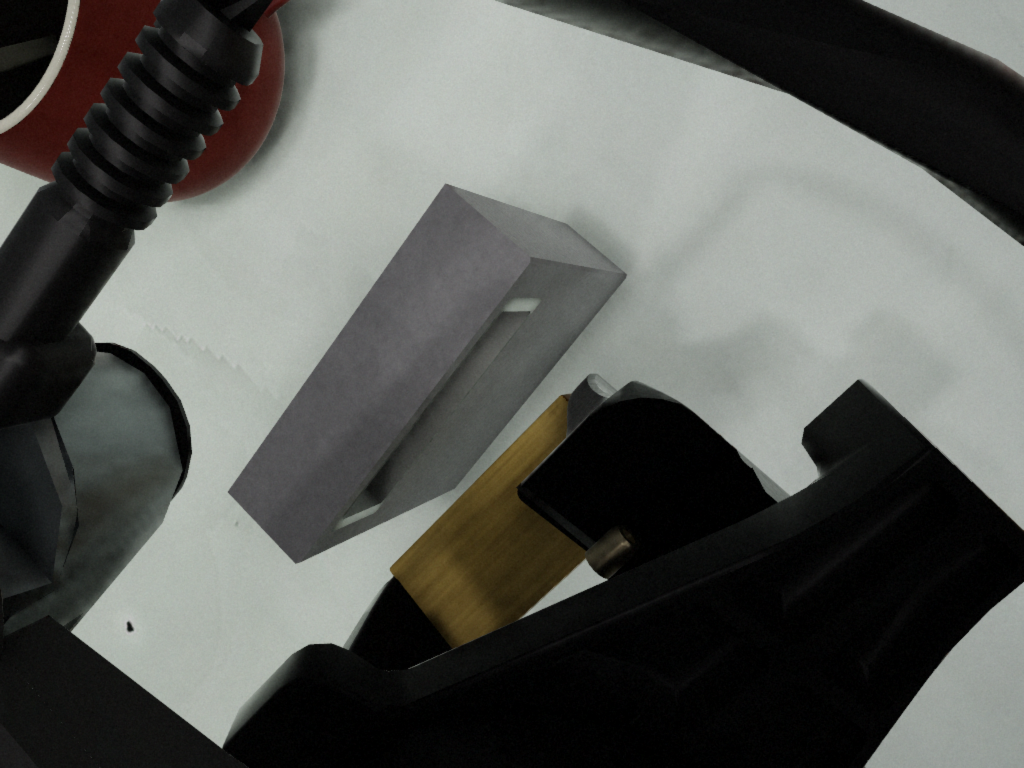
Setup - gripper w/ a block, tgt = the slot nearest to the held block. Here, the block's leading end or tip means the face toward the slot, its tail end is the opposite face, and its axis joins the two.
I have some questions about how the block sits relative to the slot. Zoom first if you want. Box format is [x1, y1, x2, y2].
[210, 210, 670, 670]
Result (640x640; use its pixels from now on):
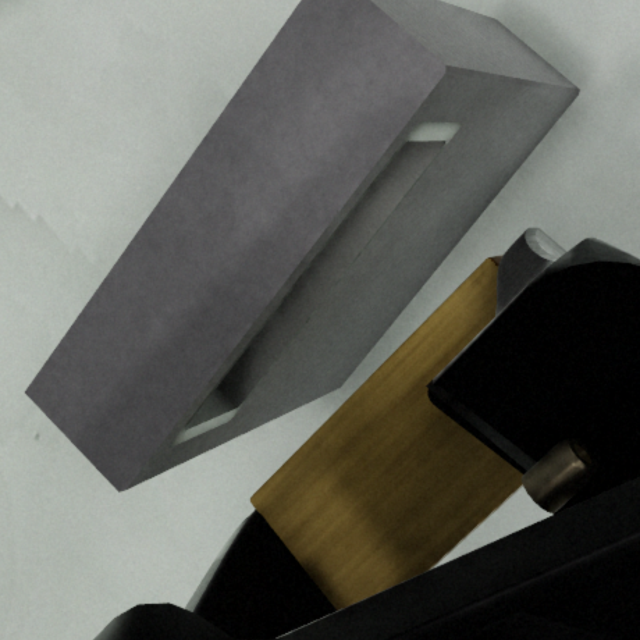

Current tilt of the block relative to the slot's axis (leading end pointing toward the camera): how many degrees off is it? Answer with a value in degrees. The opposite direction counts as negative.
0

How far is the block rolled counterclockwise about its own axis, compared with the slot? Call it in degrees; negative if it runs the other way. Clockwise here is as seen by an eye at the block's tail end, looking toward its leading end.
0

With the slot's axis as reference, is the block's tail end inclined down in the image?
yes

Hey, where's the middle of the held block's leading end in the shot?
(380, 376)

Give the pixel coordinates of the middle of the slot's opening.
(314, 286)

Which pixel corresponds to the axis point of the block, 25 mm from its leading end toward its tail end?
(484, 496)

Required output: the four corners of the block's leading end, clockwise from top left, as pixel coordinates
(488, 255), (518, 249), (289, 478), (246, 500)

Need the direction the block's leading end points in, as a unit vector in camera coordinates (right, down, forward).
[-0.65, -0.72, 0.22]

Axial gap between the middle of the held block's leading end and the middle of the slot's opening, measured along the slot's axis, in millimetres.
18 mm

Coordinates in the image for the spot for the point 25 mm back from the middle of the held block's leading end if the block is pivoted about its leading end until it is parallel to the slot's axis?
(495, 486)

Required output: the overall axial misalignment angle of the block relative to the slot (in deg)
5°
